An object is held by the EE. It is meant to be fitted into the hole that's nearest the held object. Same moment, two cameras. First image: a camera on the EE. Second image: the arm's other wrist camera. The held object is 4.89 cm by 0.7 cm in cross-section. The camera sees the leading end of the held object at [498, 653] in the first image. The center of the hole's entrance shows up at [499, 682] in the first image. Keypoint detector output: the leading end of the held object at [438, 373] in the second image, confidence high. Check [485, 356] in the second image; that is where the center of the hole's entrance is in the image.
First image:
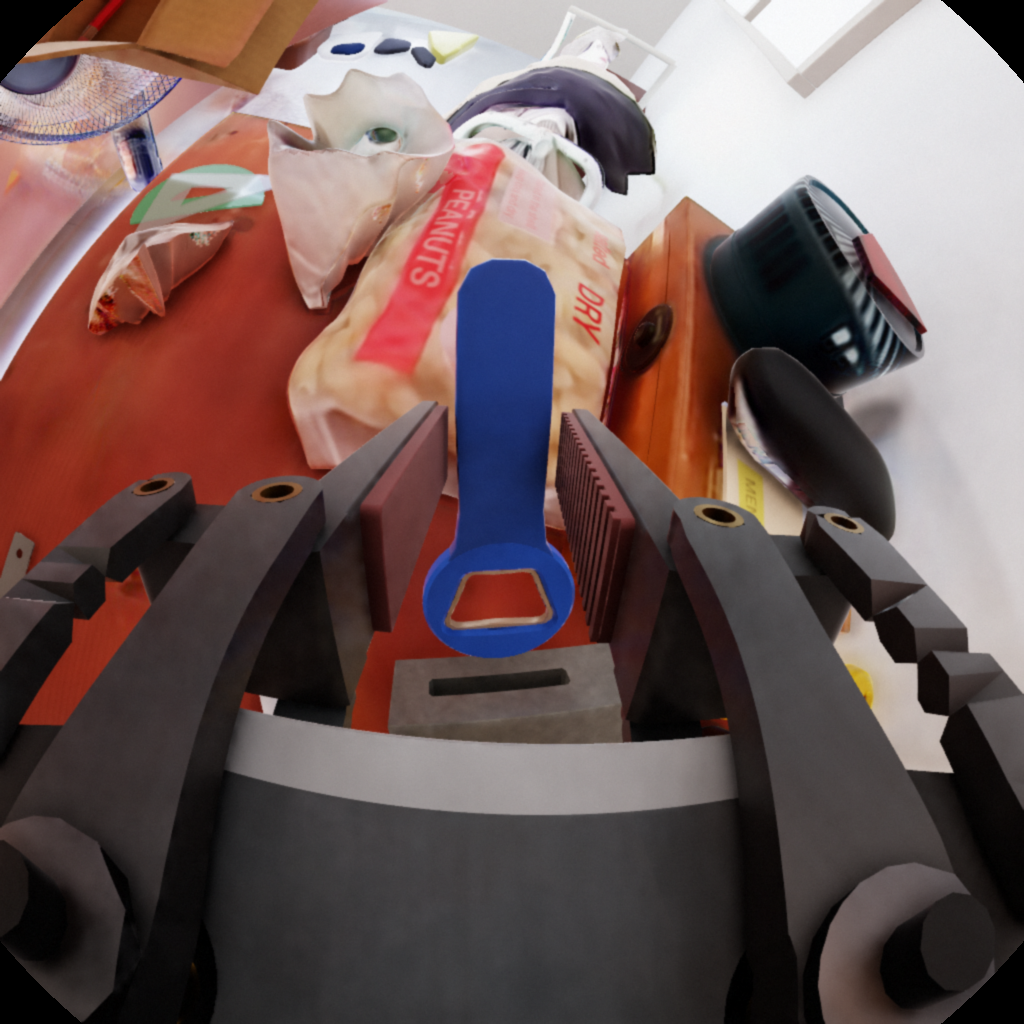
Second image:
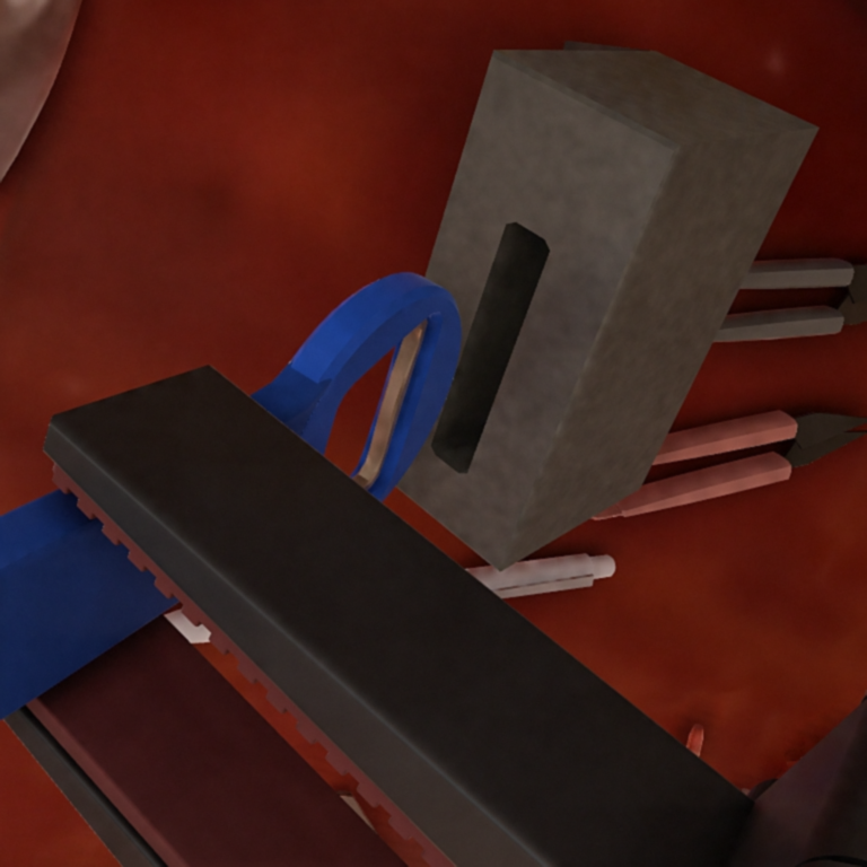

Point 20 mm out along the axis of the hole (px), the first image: [498, 638]
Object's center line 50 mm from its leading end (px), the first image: [500, 530]
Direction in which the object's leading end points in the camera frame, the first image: [-0.03, 0.89, 0.46]
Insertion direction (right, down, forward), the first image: [0.01, 0.95, 0.31]
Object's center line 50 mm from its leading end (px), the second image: [253, 478]
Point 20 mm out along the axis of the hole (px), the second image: [414, 379]
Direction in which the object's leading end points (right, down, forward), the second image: [0.52, -0.34, 0.78]
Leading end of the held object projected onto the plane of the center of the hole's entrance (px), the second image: [486, 357]
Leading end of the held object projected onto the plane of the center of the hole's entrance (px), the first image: [499, 683]
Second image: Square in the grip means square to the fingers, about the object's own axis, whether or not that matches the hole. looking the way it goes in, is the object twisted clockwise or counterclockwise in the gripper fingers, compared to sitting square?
counterclockwise
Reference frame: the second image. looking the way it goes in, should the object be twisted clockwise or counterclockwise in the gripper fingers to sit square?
clockwise
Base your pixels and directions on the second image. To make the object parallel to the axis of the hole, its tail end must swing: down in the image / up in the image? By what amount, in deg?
Up, 6 deg
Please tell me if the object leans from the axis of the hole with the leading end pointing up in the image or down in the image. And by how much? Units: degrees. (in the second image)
Up, 6 deg
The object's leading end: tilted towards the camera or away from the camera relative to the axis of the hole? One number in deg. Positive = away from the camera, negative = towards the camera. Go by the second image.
7
